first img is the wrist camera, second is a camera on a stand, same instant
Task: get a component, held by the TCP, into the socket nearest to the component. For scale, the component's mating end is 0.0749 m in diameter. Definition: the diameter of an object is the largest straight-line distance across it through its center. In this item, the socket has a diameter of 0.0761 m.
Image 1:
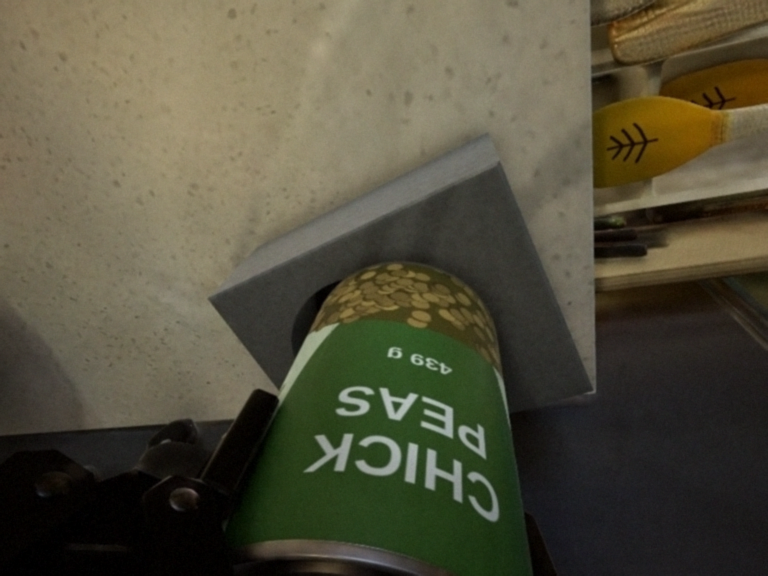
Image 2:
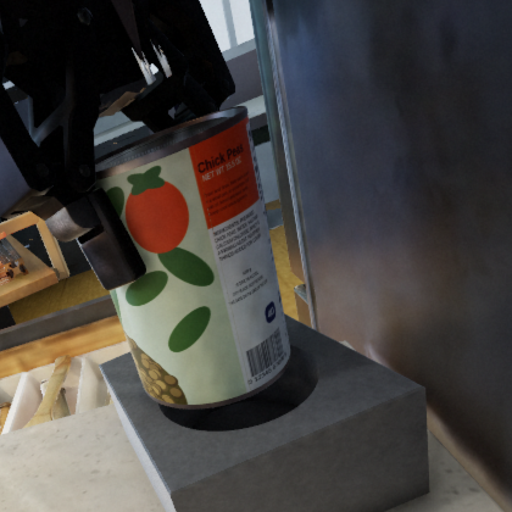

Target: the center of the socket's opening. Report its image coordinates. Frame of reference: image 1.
x=375, y=353

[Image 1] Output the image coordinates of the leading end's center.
x=404, y=341

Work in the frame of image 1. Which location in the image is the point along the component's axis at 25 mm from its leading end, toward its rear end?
x=398, y=380

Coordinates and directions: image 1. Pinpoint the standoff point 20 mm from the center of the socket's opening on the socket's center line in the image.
x=367, y=384

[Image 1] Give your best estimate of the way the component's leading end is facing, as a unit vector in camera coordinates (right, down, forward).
[0.14, -0.48, 0.87]

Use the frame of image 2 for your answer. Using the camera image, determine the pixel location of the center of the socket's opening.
x=233, y=381

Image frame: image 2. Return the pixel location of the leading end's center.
x=213, y=366

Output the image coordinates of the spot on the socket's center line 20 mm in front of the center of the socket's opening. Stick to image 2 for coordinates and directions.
x=224, y=347

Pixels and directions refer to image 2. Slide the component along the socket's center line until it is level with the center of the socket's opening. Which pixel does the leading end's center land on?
x=214, y=370

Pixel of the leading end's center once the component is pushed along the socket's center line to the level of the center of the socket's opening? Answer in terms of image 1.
x=405, y=337

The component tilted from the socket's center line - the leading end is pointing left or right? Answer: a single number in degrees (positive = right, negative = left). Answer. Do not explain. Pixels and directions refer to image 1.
0

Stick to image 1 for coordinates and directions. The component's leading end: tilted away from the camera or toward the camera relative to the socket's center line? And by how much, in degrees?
0 deg

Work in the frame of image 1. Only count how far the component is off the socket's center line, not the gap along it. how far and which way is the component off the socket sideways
11 mm right

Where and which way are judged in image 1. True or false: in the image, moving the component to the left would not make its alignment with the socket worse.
True

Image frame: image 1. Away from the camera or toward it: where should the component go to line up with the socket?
Away from it

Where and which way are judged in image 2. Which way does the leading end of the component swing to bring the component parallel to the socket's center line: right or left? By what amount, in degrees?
0 deg

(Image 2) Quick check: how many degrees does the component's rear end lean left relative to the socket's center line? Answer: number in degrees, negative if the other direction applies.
0
